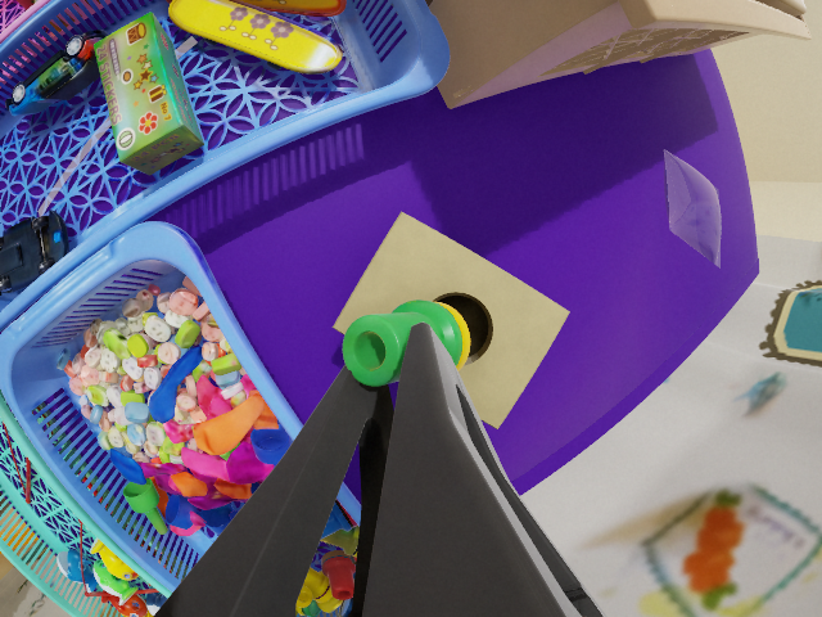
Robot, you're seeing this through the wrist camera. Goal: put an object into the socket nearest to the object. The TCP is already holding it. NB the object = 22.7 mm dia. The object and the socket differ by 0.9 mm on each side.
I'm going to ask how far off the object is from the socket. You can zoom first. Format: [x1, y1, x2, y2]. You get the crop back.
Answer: [330, 250, 530, 450]
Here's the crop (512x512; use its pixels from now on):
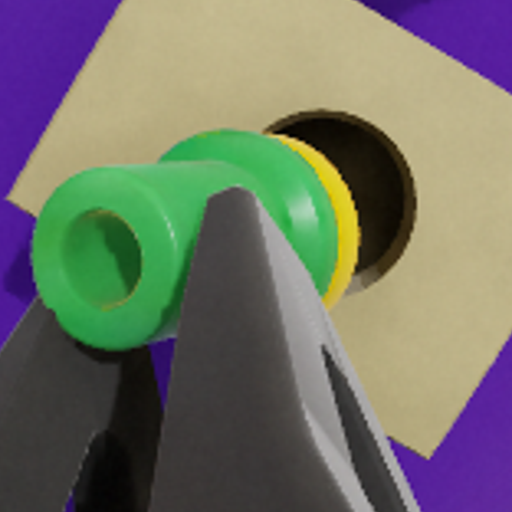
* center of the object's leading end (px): (264, 234)
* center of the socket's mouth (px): (321, 204)
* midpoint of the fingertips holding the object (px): (174, 272)
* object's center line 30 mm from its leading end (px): (108, 258)
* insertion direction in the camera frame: [0.13, 0.02, 0.99]
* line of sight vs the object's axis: 26°
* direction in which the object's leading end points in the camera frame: [0.49, 0.01, 0.87]
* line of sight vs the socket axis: 2°

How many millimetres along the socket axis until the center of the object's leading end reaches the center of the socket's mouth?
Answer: Hard to tell from nearly end-on: about 13 to 26 mm. A look from the side would settle it.
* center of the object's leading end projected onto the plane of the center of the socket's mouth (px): (274, 225)

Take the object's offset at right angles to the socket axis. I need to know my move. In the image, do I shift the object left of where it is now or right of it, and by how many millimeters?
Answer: Right of it, 6.2 mm

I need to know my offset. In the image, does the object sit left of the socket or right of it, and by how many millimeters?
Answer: Left of it, 6.2 mm

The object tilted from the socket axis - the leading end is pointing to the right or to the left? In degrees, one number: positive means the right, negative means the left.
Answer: 22

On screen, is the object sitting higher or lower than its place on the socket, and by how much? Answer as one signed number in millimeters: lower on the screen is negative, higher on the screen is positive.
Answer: -2.6 mm

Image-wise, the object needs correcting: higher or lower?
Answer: Higher
